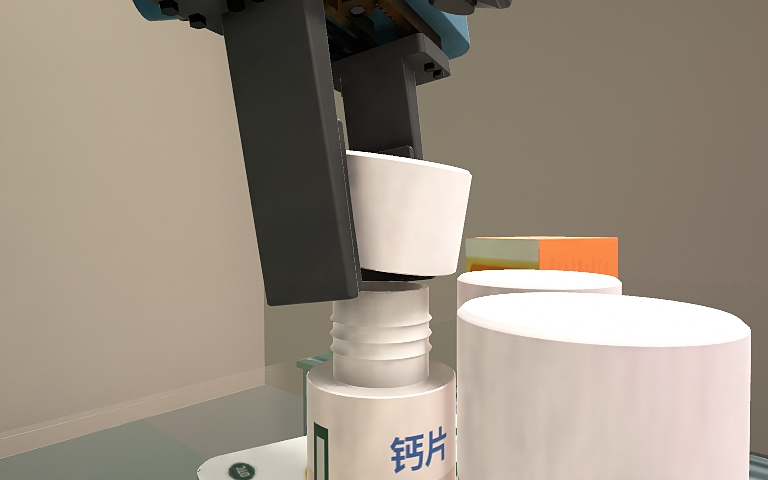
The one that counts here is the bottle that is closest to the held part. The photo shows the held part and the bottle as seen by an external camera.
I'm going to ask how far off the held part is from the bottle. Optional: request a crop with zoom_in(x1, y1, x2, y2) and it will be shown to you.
zoom_in(250, 160, 470, 380)
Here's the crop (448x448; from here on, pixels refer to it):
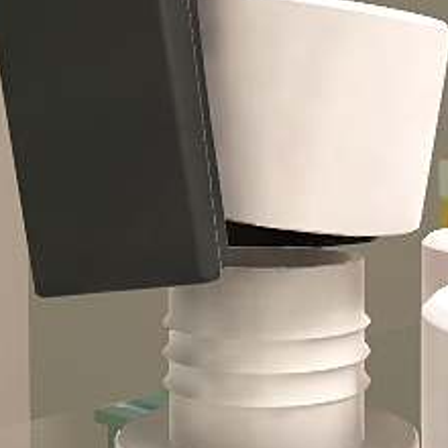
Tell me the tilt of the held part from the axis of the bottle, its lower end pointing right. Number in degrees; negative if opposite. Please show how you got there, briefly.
Lower end at x=268, y=202
20 mm back along its center line: x=291, y=53
If it were straight, that would be at x=267, y=52
The difference has a component of 23.2 px right
At about 7.55 px/mm, that's 23.2 / 7.55 = 3.1 mm
Its tail end leans asin(3.1 / 20) = 9° that way, so its lower end points left
Answer: -9
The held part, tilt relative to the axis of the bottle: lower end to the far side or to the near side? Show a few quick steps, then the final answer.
If it were straight, the held part would be seen about 86° from end-on
It's seen about 82° from end-on
Its tail end leans 86 - 82 = 4° to the near side, so its lower end points to the far side
Answer: Far side
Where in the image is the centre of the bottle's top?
x=266, y=256
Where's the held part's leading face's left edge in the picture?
x=118, y=180
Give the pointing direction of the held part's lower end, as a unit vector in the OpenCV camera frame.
[-0.15, 0.98, 0.10]
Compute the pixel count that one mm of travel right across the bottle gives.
7.5
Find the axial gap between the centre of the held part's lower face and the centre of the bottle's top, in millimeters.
7.2
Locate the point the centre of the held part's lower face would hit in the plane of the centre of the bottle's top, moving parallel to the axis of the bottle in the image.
x=268, y=256
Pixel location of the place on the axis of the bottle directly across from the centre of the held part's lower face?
x=265, y=202
